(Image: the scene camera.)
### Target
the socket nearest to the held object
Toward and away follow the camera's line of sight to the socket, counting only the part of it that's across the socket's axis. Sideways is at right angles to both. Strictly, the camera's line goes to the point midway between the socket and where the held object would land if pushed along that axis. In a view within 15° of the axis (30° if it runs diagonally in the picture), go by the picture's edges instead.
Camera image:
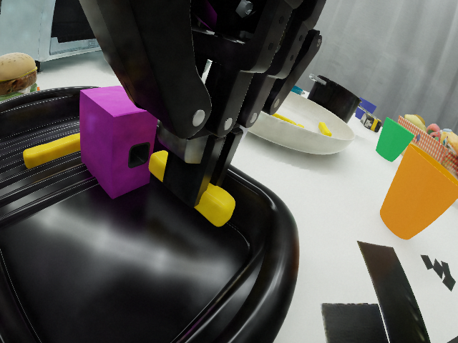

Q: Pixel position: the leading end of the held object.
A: [154, 158]

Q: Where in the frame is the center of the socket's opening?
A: [139, 155]

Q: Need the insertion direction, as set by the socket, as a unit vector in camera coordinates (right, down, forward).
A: [-0.78, -0.51, 0.35]

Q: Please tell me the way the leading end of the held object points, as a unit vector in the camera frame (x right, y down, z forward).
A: [-0.79, -0.51, 0.34]

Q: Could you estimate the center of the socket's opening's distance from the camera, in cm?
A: 13.3 cm

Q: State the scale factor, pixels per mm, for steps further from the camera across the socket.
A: 1.1

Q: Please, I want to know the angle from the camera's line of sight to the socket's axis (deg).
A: 48°

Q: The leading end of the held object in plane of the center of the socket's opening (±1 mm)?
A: no

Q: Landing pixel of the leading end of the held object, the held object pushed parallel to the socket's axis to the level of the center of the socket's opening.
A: [144, 150]

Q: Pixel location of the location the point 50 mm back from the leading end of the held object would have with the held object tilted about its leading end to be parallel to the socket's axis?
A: [224, 210]

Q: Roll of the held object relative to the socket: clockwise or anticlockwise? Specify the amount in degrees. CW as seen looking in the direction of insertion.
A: clockwise, 2°

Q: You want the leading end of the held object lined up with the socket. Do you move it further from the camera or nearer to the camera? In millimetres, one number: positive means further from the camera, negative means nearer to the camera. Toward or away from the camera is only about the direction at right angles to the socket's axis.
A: -1.0

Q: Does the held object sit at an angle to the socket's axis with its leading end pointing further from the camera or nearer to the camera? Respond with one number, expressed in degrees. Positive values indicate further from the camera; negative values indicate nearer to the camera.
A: 0

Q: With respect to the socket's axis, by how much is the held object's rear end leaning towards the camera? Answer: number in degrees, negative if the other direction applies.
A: 0
